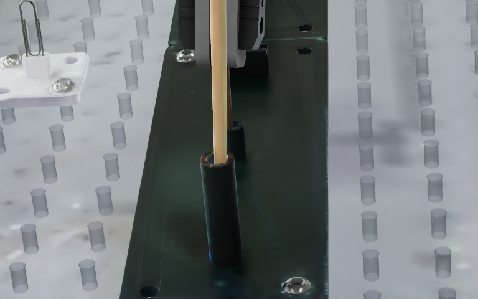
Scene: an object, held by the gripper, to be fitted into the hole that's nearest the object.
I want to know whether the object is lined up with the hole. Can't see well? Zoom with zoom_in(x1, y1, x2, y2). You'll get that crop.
zoom_in(160, 50, 280, 170)
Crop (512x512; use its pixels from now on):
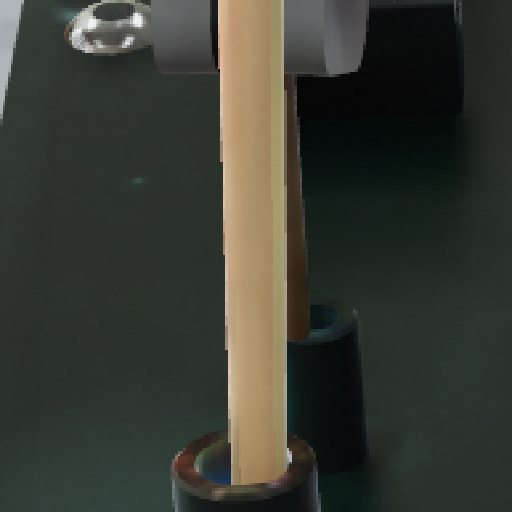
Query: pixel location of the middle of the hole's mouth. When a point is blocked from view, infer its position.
[313, 317]
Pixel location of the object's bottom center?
[297, 334]
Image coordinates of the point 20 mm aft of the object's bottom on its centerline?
[283, 133]
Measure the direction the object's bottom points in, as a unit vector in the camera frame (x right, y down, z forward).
[0.05, 0.86, 0.50]
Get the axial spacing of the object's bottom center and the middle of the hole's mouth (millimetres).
3 mm
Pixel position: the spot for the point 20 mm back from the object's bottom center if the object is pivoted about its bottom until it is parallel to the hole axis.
[279, 132]
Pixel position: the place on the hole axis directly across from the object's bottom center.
[311, 289]
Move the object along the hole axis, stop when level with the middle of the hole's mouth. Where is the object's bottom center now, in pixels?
[299, 363]
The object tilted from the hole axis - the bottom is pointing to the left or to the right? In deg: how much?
Left, 1 degree
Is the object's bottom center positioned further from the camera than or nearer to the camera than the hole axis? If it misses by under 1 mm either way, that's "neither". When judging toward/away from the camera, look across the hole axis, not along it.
Nearer
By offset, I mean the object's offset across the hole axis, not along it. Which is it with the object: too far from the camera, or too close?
Too close to the camera, 8 mm.
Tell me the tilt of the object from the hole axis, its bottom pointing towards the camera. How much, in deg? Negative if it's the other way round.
0
